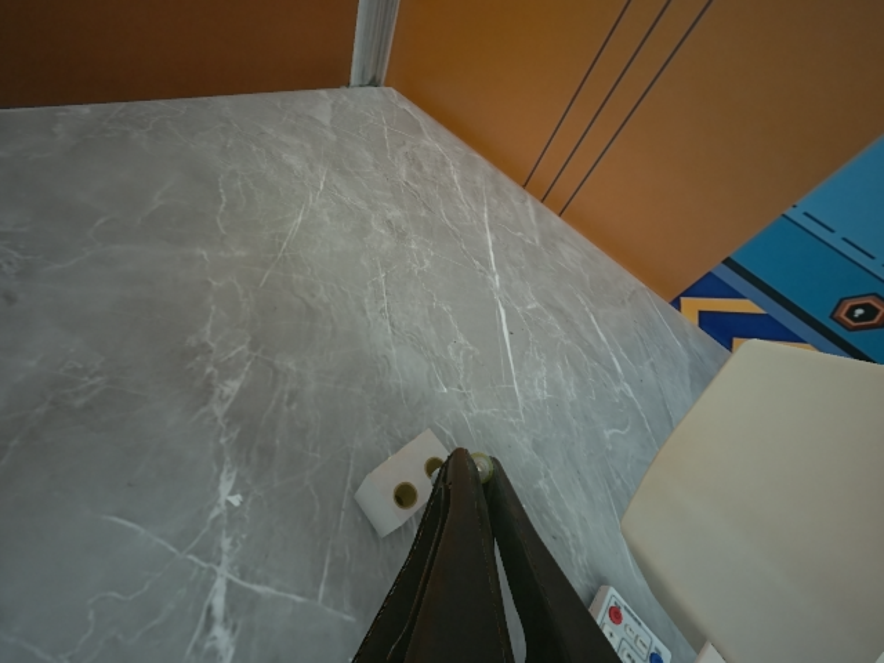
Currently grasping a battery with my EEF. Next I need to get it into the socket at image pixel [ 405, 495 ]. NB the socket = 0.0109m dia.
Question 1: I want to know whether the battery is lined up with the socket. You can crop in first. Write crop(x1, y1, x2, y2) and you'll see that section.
crop(330, 430, 470, 570)
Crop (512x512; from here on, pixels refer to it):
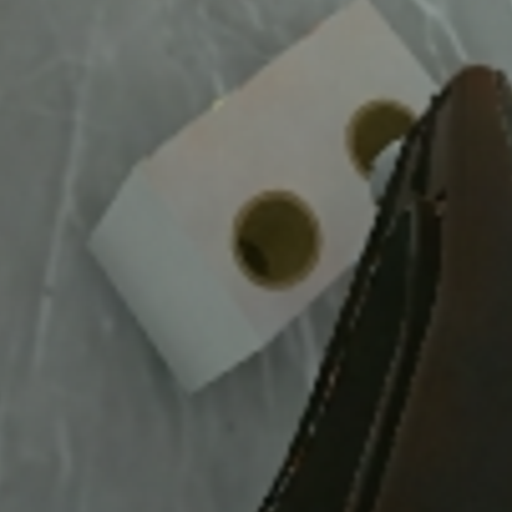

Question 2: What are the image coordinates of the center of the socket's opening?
(276, 238)

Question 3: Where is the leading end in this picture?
(408, 185)

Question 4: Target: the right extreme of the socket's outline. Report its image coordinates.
(314, 241)

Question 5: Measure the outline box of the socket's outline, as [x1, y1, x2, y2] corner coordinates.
[238, 197, 314, 281]

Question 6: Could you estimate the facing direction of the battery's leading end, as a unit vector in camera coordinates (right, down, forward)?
[-0.31, 0.46, 0.83]

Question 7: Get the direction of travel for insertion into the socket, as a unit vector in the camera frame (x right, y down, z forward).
[-0.32, 0.57, 0.75]

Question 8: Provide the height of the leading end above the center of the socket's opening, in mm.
33.1 mm

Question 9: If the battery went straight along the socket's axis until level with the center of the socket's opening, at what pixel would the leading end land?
(332, 244)
